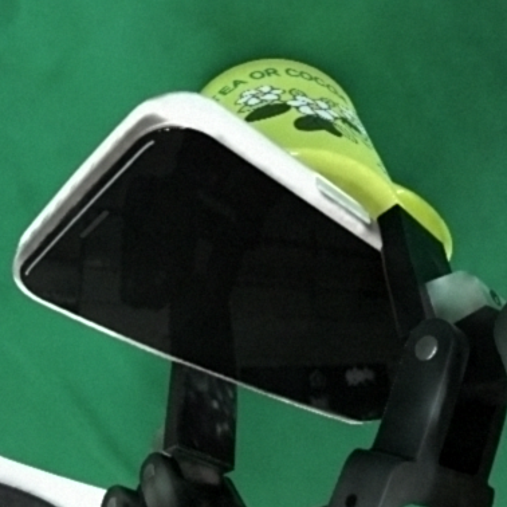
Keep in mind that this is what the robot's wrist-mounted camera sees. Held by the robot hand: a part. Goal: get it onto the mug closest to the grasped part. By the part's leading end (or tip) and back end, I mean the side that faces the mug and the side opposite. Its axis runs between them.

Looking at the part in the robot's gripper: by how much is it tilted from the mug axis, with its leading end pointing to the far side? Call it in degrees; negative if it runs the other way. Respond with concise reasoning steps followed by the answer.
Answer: If it were straight, the part would be seen about 39° from end-on
It's seen about 54° from end-on
Its back end leans 54 - 39 = 15° to the far side, so its leading end points to the near side
So: -15

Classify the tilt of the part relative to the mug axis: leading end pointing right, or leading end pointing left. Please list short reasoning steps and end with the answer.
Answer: Leading end at (279, 286)
10 mm back along its center line: (282, 317)
If it were straight, that would be at (282, 310)
The difference has a component of 1.5 px left
At about 3.82 px/mm, that's 1.5 / 3.82 = 0.4 mm
Its back end leans asin(0.4 / 10) = 2° that way, so its leading end points right
So: Right

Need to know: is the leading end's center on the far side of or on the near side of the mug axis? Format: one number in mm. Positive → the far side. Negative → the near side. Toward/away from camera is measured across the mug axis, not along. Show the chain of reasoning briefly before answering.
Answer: Leading end at (279, 286), mug at (290, 264)
Gap along the axis ≈ 28.2 mm
Pushed straight on, it lands at (272, 230)
Its miss has a component of 36.2 px to the near side
Scale that way ≈ 2.53 px/mm
Offset = 36.2 / 2.53 = 14.3 mm
So: -14.3

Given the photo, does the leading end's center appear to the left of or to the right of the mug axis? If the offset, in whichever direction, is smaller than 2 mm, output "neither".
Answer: Left

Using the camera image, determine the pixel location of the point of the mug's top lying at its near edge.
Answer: (275, 151)

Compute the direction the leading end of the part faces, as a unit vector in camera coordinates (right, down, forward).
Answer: [-0.08, -0.68, 0.72]

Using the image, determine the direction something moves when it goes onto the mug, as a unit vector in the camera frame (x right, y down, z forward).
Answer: [-0.10, -0.47, 0.88]
